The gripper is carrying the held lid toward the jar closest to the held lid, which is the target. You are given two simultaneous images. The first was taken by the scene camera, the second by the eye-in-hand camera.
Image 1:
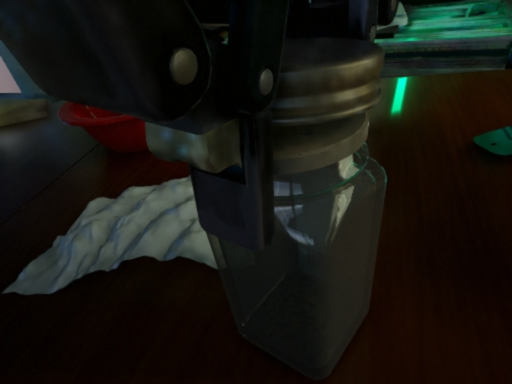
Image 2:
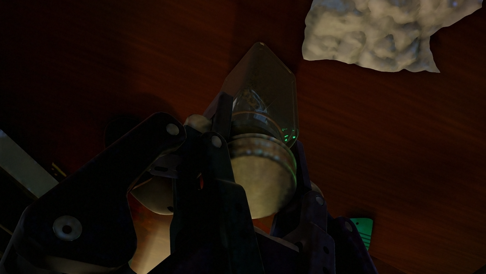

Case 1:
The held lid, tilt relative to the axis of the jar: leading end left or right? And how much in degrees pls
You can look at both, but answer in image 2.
Left, 4.1°
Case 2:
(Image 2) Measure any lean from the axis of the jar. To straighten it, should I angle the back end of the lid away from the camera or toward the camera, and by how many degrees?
Toward the camera, 4.6 degrees
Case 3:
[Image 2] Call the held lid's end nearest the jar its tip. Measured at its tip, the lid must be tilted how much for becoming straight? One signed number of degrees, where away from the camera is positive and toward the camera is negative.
+4.6°
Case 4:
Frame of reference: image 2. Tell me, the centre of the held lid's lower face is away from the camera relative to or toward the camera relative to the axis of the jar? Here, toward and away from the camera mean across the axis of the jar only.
Away
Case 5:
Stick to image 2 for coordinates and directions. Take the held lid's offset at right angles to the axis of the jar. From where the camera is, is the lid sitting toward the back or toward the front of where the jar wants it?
back
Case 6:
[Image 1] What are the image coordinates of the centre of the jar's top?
[286, 120]
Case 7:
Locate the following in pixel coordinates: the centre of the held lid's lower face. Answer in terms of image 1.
[288, 97]
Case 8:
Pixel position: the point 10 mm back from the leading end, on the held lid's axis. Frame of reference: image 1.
[287, 58]
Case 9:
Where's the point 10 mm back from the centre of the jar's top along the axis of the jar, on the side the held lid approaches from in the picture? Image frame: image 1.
[282, 83]
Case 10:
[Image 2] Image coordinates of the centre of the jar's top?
[244, 161]
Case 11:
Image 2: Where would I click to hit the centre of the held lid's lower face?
[250, 171]
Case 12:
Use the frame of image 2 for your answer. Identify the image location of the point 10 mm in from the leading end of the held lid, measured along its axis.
[250, 186]
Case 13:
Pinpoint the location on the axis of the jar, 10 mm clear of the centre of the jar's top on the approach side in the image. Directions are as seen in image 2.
[242, 175]
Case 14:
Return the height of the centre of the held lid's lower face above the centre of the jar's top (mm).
4.9 mm
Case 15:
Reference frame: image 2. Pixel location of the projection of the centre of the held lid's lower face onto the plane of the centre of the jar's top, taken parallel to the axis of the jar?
[251, 164]
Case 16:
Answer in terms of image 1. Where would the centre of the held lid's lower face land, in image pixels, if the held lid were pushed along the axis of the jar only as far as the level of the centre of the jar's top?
[290, 113]
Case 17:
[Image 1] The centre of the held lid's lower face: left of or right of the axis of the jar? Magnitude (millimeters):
Right, 1.2 mm
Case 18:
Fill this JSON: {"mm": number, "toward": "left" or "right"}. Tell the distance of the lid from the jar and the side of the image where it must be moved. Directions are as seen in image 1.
{"mm": 1.2, "toward": "left"}
